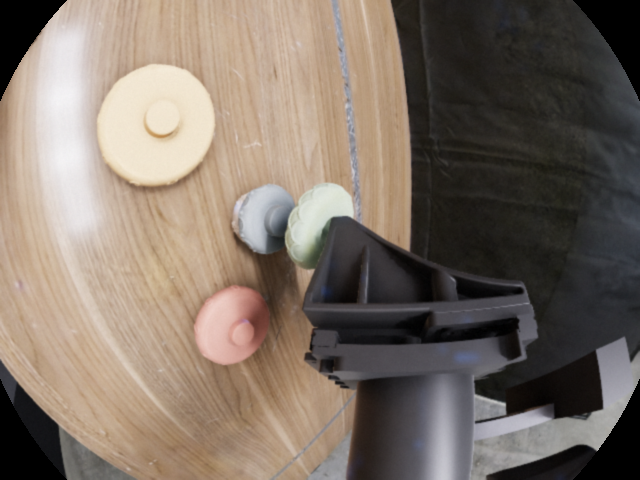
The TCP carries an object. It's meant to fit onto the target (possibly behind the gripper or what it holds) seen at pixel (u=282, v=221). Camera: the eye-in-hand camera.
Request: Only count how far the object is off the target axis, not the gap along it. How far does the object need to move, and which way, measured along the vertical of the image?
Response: 2.7 mm toward the bottom

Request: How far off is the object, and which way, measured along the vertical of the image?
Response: 2.7 mm toward the top

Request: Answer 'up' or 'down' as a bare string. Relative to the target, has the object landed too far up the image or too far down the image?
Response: up

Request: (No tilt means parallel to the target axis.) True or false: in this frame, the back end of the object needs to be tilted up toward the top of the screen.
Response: True

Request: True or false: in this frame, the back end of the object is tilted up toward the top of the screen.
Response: False

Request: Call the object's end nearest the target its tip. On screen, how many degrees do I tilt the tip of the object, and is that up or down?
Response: 11°, down

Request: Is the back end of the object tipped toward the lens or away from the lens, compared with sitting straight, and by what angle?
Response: Away from the lens, 4°

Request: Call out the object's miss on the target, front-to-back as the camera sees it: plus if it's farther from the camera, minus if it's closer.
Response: +5.4 mm

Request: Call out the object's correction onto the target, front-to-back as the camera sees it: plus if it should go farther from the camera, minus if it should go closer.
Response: -5.4 mm
